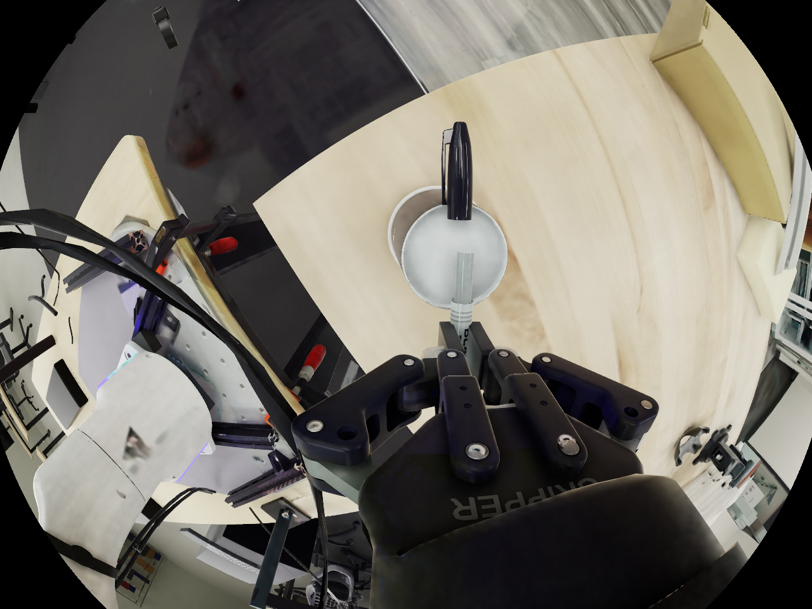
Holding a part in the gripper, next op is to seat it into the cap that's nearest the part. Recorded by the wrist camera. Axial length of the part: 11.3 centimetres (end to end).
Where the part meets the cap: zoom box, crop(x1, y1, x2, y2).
crop(410, 210, 520, 320)
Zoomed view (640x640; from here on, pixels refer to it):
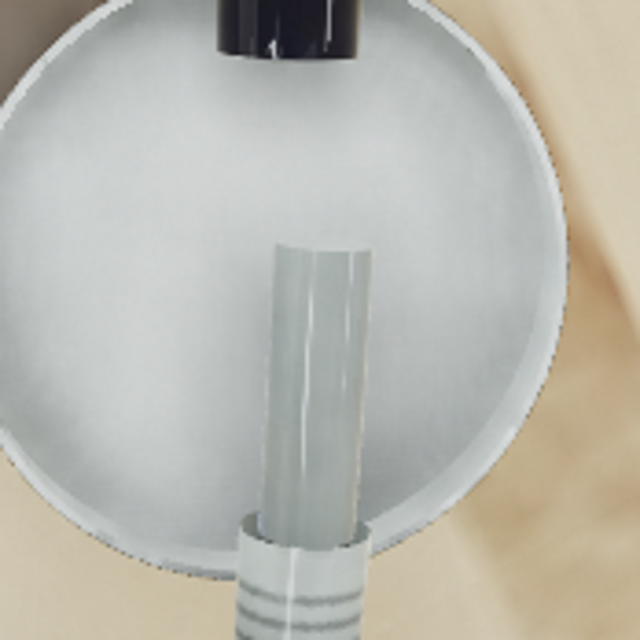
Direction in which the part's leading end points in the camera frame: [0.01, -0.94, -0.33]
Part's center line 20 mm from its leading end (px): (310, 460)
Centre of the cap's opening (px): (287, 55)
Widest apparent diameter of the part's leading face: 100 px
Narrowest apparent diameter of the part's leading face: 15 px
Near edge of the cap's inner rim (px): (286, 60)

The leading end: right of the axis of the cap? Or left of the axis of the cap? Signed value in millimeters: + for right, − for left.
+3.8

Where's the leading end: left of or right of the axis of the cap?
Right
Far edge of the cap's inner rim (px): (288, 51)
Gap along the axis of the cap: 16.3 mm
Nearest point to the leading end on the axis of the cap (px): (281, 235)
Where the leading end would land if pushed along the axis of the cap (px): (330, 60)

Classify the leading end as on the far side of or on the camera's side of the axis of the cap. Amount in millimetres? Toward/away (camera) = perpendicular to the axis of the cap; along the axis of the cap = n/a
Can't tell exactly from this view: somewhere between 16.0 mm to the camera's side and 2.0 mm to the far side. I'd look again from closer, or from another side.
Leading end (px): (323, 243)
